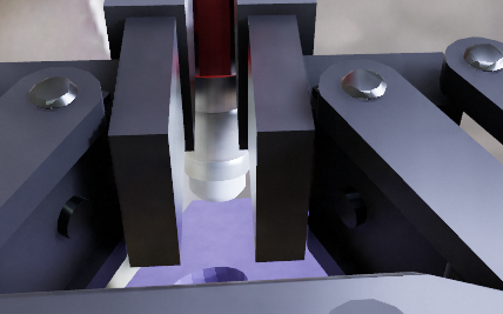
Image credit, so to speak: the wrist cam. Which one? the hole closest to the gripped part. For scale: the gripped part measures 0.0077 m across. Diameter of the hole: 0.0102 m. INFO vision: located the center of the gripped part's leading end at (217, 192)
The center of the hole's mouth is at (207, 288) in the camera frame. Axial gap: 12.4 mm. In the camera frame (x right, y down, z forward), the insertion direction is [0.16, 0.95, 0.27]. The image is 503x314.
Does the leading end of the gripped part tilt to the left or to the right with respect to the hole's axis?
left

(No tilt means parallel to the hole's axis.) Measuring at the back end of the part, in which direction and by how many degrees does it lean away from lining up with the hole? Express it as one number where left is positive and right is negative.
-9°

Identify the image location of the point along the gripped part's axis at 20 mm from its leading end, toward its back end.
(212, 30)

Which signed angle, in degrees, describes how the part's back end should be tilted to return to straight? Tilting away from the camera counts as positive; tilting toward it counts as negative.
+2°

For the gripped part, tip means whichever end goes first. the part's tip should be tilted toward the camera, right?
yes

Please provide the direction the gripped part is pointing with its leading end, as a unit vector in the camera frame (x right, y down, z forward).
[0.00, 0.96, 0.28]

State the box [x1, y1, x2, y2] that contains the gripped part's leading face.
[189, 180, 245, 205]

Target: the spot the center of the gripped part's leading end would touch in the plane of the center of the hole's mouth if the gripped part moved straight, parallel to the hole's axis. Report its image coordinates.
(236, 282)
